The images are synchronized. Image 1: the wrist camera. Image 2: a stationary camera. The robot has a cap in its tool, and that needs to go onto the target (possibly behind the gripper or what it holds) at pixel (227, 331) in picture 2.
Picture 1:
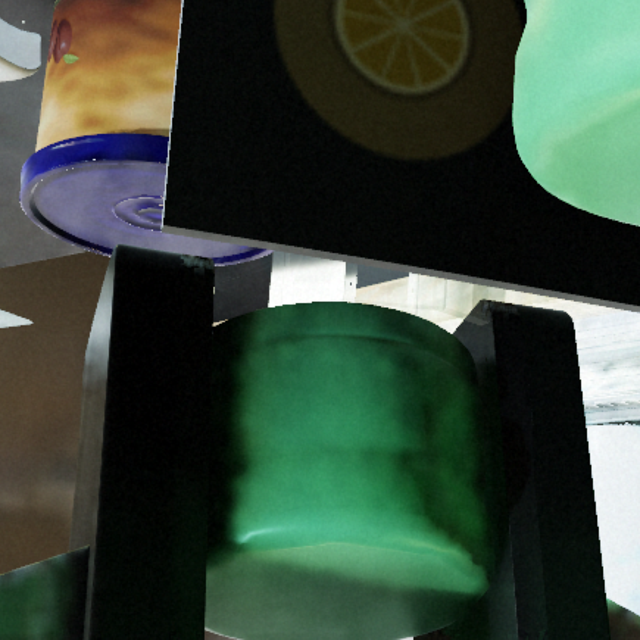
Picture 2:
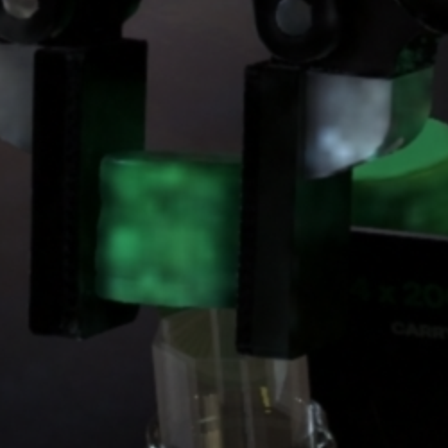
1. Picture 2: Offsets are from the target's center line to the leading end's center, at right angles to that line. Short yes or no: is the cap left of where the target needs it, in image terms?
Yes
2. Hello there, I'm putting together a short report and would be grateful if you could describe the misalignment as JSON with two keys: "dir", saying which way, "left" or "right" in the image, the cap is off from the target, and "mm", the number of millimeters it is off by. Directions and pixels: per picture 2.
{"dir": "left", "mm": 4}
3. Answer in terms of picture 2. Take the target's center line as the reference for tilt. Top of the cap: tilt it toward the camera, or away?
Toward
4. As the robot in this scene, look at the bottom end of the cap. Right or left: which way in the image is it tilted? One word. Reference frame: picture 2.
left
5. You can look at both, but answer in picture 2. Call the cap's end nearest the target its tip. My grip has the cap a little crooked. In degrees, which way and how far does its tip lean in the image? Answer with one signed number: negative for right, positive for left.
7.6°
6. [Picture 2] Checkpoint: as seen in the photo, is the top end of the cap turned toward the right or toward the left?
right
